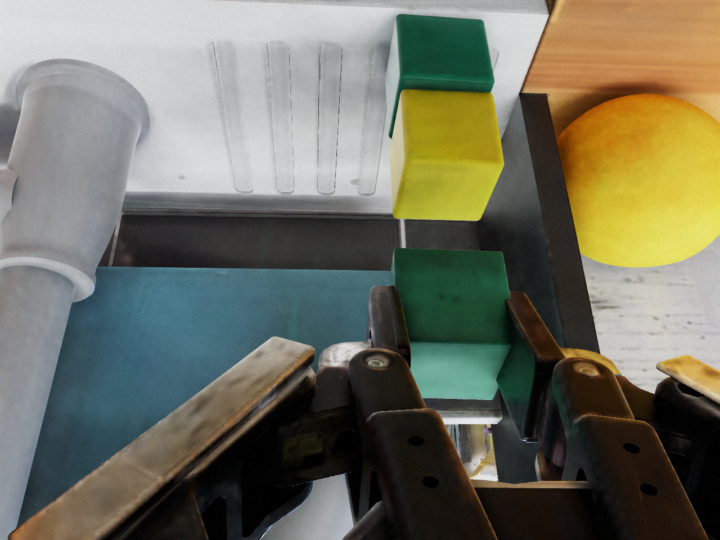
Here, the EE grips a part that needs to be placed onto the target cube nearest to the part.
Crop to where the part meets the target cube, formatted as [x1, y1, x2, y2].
[250, 60, 650, 460]
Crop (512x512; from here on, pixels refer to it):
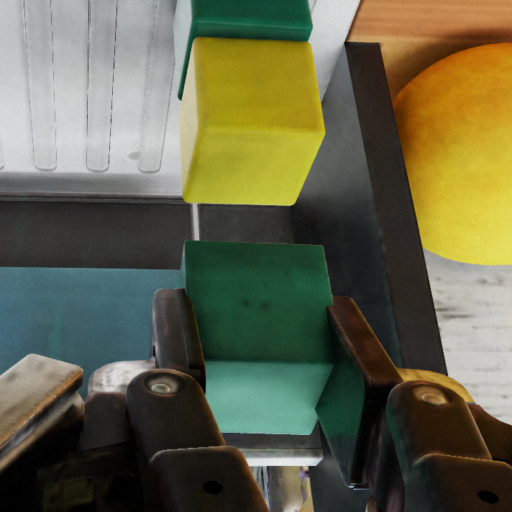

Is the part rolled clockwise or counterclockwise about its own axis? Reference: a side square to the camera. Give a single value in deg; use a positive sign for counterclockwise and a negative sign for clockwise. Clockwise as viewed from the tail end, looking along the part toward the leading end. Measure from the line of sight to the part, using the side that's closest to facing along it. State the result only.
-12

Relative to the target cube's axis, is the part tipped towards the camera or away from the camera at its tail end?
towards

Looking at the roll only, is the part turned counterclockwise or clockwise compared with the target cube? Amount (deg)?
2° counterclockwise

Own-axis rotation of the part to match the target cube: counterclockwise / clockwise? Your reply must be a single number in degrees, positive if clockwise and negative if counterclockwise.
2

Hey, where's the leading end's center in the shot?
(243, 283)

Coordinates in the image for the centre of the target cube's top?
(250, 172)

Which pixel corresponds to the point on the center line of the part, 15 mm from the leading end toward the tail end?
(249, 340)

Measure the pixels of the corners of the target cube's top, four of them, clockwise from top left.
(199, 132), (326, 136), (295, 208), (182, 205)

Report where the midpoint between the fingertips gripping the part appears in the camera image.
(250, 328)

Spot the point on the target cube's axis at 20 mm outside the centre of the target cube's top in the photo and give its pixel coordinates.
(258, 245)

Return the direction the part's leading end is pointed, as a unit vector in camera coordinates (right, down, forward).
[0.01, -0.78, 0.62]

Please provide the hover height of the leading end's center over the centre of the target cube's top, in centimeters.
2.95

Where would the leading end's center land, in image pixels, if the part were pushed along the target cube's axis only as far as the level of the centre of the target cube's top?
(233, 175)
